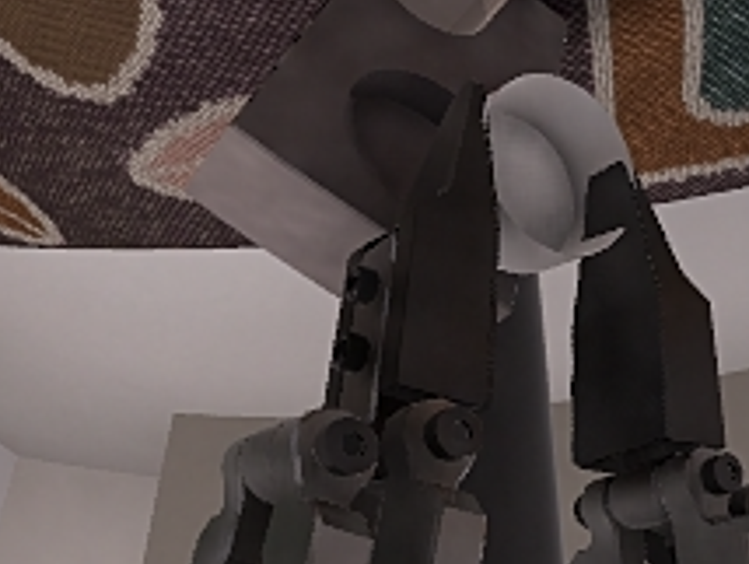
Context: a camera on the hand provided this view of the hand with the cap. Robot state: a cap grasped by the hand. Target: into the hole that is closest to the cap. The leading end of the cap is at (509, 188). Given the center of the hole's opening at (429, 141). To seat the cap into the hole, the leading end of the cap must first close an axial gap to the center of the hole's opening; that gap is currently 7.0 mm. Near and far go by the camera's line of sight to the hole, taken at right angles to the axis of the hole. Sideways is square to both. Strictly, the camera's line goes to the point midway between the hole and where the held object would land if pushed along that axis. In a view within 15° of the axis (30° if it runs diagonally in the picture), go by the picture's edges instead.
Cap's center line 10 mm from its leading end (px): (543, 172)
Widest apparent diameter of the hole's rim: 187 px
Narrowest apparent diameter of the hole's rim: 115 px
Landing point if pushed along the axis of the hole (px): (486, 209)

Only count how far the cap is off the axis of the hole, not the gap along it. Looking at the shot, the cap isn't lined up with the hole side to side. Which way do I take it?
Left

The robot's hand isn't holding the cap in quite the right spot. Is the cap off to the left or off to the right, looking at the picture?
It's off to the right.

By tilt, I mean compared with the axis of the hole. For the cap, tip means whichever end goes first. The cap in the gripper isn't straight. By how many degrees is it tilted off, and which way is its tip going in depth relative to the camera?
15°, tip away from the camera

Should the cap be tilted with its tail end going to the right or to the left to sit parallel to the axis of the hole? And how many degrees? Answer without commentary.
Left, 10°

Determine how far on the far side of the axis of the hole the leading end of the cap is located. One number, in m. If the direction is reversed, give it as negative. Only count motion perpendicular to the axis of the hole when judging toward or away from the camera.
-0.0023

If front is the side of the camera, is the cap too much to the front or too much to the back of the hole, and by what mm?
Too much to the front, 2.3 mm.
